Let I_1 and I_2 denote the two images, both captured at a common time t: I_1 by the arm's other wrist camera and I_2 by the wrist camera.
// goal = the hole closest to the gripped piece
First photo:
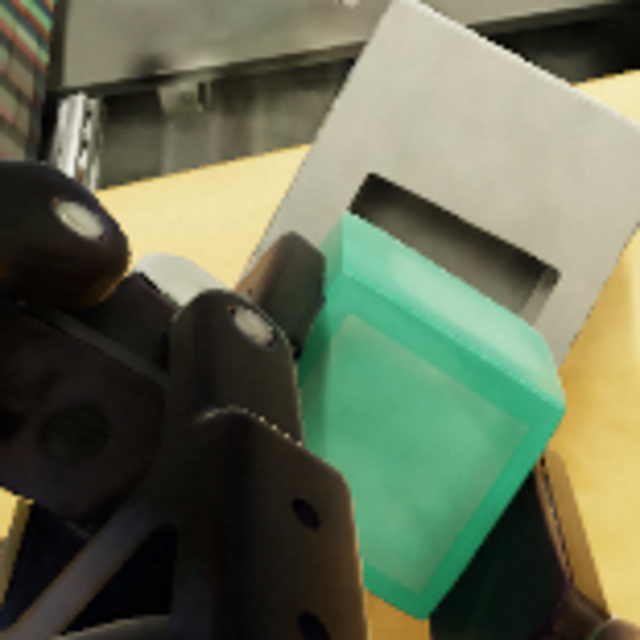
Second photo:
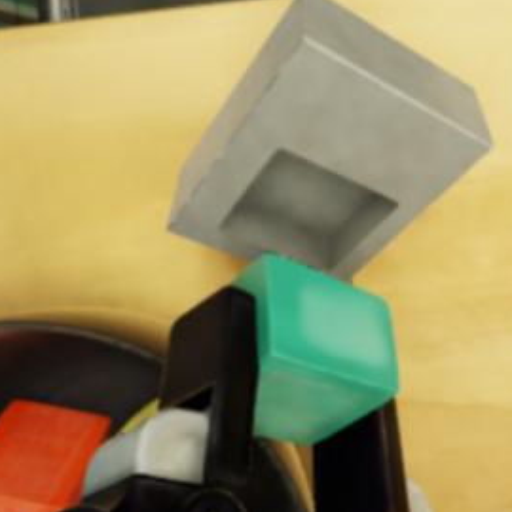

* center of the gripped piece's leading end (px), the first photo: (382, 364)
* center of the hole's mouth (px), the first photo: (417, 310)
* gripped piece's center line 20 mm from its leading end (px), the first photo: (377, 428)
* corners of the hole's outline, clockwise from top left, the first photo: (370, 167), (563, 271), (464, 453), (270, 350)
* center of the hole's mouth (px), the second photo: (306, 216)
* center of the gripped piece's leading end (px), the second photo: (288, 308)
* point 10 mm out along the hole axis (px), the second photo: (306, 243)
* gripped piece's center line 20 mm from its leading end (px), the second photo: (288, 389)
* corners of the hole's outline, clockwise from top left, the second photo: (279, 145), (401, 203), (328, 273), (214, 229)
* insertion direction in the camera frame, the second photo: [-0.05, -0.68, 0.73]
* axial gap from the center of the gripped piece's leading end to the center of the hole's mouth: 32.2 mm
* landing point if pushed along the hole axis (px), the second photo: (292, 211)
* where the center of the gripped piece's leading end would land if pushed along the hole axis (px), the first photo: (393, 300)
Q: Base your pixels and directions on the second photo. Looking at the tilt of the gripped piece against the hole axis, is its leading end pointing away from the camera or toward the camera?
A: toward
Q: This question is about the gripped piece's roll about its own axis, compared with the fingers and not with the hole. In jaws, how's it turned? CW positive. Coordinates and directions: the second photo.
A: -8°
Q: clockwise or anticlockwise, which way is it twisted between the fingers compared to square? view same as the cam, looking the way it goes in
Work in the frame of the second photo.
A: anticlockwise
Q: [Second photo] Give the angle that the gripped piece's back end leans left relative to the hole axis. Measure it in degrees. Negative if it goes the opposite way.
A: -1
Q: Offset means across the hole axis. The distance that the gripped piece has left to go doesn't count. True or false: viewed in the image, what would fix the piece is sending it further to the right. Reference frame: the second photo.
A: True
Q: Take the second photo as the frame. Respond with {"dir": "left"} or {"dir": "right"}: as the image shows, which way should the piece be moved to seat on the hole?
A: {"dir": "right"}
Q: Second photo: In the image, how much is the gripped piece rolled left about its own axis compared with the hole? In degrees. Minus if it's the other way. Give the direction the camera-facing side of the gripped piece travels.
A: -6
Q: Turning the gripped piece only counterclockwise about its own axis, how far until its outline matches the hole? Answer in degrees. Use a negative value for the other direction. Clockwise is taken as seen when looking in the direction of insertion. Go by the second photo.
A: 6
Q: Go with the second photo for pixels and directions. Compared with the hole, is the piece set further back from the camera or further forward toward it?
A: Further forward
